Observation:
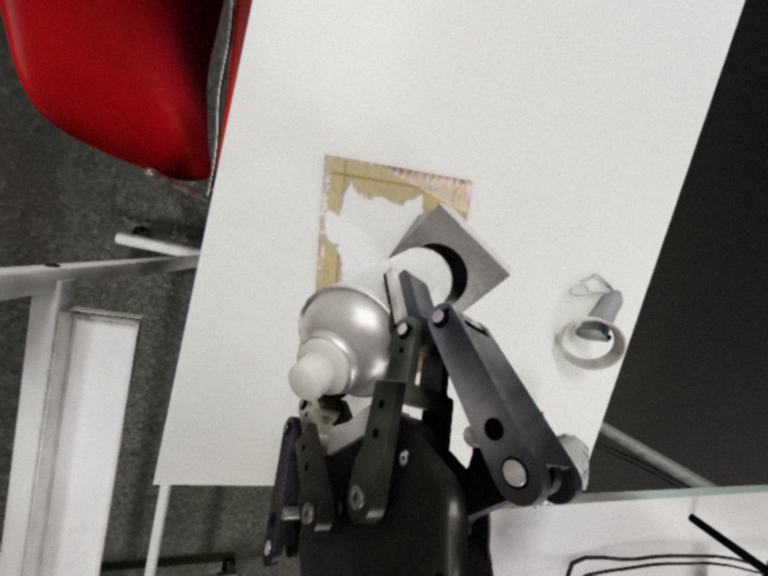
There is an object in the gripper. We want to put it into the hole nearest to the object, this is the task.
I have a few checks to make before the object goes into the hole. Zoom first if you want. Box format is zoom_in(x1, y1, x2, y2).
zoom_in(200, 170, 470, 440)
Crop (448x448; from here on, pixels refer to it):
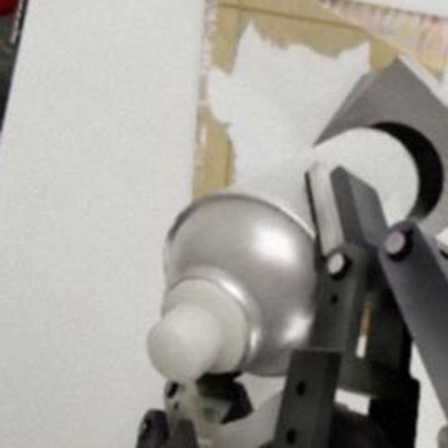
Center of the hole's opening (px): [386, 177]
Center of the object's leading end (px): [364, 181]
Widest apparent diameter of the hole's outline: 110 px
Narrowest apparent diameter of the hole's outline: 105 px
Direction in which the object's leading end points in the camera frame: [0.38, -0.27, 0.88]
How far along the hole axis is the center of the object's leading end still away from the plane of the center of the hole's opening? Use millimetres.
Unclear from this far: about 0 to 23 mm. A closer look would settle it.
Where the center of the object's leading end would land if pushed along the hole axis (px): [366, 180]
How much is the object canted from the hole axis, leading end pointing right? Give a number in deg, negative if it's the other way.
-2
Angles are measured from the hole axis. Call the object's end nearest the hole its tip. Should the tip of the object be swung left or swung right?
It should be swung right.
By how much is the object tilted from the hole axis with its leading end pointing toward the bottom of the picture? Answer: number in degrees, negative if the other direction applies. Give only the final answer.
-2
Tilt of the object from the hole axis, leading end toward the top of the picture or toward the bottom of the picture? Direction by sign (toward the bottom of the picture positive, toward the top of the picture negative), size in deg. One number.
-2
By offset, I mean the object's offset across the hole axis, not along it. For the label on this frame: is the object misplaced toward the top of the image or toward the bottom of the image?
Bottom
